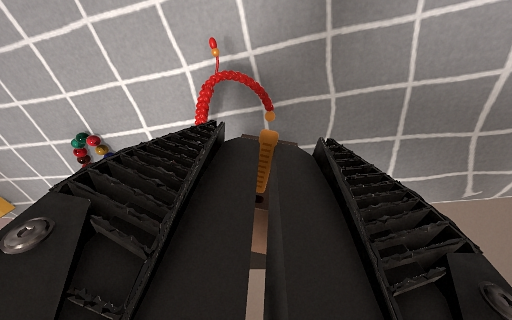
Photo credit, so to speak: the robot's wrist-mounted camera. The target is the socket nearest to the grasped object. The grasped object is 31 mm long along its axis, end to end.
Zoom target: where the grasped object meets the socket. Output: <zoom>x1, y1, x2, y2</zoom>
<zoom>210, 130, 310, 230</zoom>
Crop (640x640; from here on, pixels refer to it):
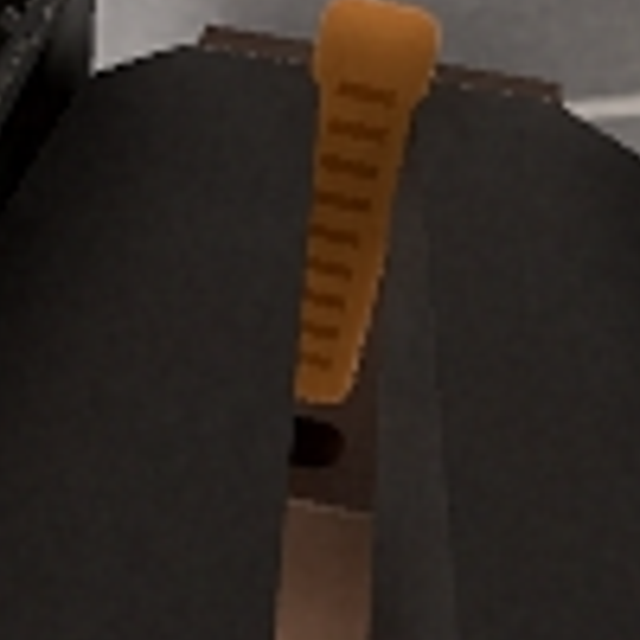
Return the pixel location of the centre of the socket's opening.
[290, 438]
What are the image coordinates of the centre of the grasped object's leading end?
[298, 389]
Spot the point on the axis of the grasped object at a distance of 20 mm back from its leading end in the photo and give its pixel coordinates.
[352, 155]
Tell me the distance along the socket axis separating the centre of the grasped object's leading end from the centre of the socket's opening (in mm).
7.1
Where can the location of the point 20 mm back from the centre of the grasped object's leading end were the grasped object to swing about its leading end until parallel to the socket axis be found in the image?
[333, 152]
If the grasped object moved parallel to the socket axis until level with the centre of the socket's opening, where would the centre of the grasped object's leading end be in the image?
[288, 460]
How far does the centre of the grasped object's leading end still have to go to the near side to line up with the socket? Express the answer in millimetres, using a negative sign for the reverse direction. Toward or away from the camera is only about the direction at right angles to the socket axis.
-2.3
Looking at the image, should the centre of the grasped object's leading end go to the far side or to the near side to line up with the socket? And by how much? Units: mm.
2.3 mm to the far side
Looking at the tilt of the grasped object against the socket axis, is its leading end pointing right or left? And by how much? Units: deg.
4 degrees left
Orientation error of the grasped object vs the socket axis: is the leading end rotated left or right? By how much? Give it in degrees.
4 degrees left
